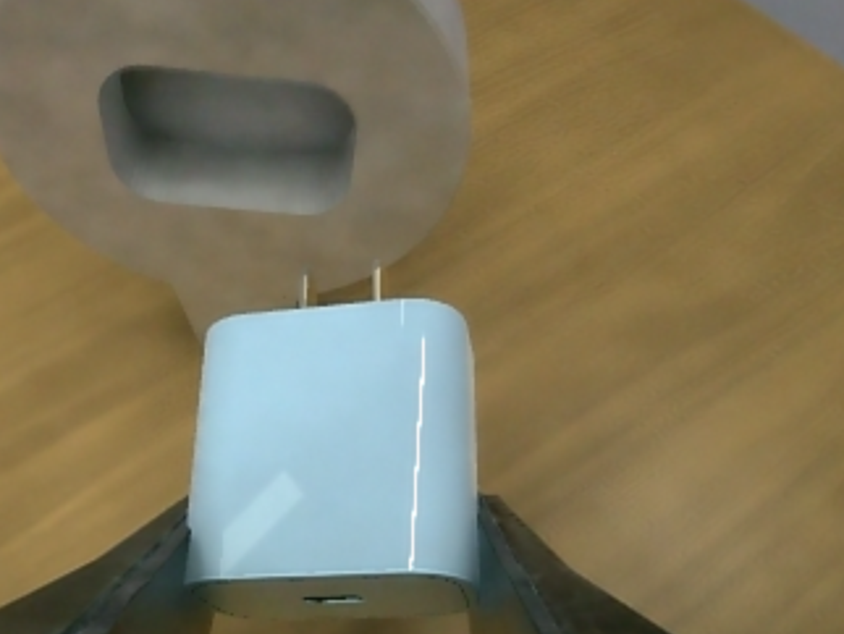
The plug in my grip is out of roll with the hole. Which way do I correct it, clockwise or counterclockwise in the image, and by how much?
Clockwise, by 18°.
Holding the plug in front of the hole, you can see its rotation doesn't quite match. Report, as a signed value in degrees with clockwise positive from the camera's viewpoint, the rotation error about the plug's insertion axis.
-18 degrees
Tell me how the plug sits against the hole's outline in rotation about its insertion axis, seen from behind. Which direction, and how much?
Counterclockwise, 18 degrees
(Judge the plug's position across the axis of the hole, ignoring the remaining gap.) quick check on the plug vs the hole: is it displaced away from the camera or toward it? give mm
toward the camera, 5.1 mm
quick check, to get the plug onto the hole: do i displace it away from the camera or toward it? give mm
away from the camera, 5.1 mm
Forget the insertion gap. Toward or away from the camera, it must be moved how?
Away from the camera
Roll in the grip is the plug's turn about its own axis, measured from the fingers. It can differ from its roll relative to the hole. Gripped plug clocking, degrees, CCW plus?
+11°
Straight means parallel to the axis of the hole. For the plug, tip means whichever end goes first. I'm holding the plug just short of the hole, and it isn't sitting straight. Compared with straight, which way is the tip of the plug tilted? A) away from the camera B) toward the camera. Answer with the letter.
B
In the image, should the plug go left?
Yes
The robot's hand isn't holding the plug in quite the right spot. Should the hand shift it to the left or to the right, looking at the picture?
It should shift it to the left.
